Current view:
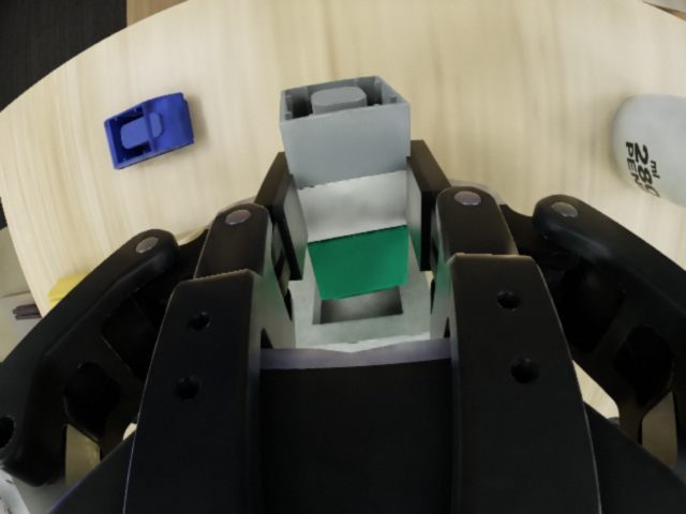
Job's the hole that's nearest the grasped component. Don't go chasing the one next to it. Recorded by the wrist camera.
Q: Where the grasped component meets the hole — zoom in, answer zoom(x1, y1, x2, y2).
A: zoom(140, 0, 530, 390)
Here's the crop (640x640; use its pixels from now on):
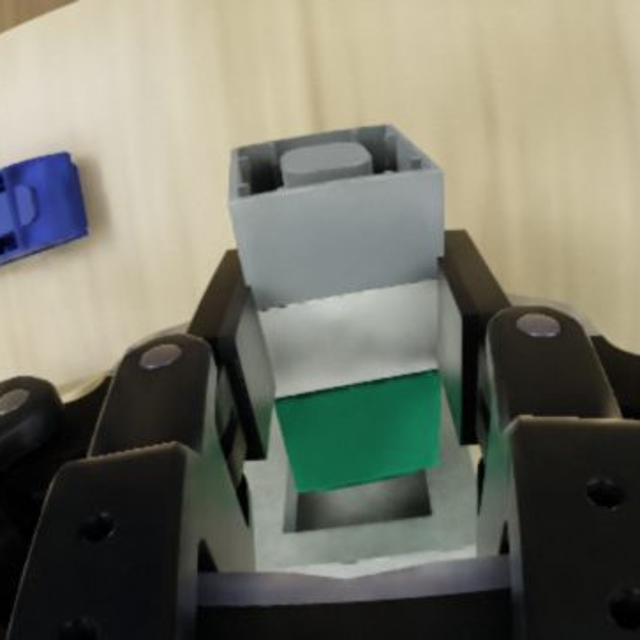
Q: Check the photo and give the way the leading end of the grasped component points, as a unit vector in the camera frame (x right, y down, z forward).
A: [0.11, 0.71, 0.70]
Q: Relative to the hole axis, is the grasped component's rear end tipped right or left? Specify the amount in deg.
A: 5° right
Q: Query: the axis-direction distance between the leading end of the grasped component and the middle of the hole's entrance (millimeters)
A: 6.9
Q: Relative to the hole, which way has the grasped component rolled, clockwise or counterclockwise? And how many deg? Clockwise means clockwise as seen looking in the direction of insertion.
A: 9° counterclockwise
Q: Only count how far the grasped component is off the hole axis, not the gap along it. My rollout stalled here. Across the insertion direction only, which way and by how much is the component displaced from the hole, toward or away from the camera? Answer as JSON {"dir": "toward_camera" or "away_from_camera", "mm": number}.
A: {"dir": "away_from_camera", "mm": 1.4}
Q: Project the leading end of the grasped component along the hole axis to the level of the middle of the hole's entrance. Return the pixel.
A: x=362, y=461
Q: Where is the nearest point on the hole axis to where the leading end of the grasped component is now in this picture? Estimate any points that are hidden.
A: x=350, y=449
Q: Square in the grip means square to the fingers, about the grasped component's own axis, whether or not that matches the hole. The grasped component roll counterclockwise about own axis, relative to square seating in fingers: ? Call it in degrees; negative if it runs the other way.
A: 9
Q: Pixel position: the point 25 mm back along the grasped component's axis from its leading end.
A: x=348, y=363
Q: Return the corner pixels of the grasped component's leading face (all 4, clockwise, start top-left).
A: x=297, y=416, x=398, y=397, x=425, y=473, x=310, y=496
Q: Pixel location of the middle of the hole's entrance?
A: x=354, y=467
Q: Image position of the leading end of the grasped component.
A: x=357, y=443
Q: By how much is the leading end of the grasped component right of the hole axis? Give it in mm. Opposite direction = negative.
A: 2.3
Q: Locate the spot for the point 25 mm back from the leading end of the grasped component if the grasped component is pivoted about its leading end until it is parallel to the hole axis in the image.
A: x=338, y=364
